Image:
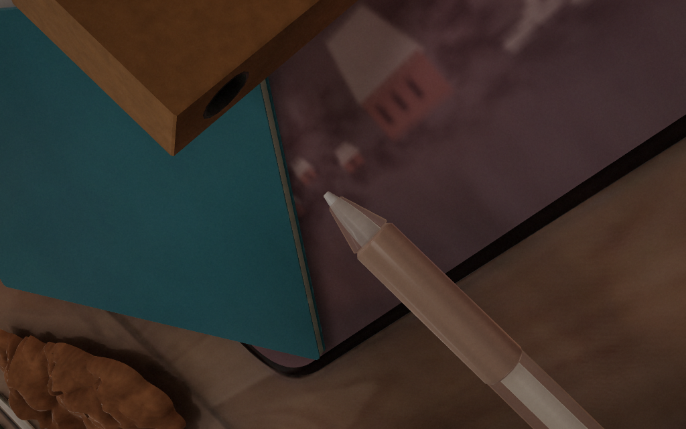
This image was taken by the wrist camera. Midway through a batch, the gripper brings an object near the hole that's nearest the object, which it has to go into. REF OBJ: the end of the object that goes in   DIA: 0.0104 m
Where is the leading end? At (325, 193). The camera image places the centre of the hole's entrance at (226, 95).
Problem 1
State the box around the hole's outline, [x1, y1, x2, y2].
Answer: [205, 74, 246, 115]
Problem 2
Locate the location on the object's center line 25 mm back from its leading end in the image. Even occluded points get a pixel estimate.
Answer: (412, 277)
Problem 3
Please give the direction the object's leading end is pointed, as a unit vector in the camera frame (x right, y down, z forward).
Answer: [-0.72, -0.69, 0.08]
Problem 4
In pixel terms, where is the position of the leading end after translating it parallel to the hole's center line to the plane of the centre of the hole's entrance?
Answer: (227, 98)
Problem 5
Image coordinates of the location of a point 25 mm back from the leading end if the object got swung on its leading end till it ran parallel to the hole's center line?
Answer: (410, 276)
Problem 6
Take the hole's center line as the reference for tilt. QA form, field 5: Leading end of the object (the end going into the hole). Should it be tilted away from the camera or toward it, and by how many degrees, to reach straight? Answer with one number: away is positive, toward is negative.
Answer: -6°
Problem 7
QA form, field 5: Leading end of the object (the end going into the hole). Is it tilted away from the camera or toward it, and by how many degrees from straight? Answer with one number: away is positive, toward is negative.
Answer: 6°
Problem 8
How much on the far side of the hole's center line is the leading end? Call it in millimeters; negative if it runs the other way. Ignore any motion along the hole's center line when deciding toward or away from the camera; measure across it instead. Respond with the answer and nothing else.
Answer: 2.9
